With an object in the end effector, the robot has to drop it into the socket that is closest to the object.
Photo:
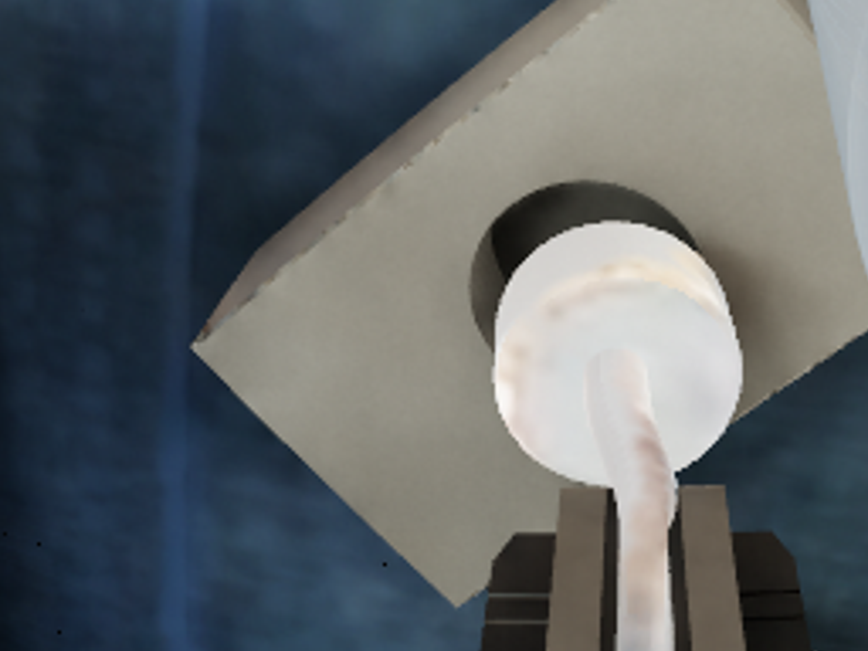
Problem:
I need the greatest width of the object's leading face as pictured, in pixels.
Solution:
228 px
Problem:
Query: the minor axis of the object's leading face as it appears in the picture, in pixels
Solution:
204 px
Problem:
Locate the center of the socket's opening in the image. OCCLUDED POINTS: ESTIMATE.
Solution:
(588, 294)
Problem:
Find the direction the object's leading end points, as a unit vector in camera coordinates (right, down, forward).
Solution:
[-0.12, -0.42, 0.90]
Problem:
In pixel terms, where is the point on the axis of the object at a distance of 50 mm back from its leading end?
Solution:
(635, 537)
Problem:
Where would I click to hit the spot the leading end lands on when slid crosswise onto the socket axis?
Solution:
(587, 301)
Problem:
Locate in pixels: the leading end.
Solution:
(612, 324)
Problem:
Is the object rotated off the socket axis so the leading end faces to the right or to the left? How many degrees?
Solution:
Left, 6 degrees
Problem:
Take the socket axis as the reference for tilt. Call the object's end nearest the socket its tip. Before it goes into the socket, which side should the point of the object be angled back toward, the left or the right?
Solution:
It should be angled back toward the right.
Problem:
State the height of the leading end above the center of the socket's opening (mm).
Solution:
2 mm
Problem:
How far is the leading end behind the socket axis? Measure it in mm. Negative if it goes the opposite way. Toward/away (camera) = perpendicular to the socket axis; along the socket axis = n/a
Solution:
3
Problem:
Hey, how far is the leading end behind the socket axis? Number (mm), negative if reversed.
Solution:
3
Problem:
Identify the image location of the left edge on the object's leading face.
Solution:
(498, 311)
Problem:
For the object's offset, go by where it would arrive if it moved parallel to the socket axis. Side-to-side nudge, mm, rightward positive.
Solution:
-4 mm
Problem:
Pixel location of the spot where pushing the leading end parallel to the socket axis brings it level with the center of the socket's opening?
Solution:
(613, 316)
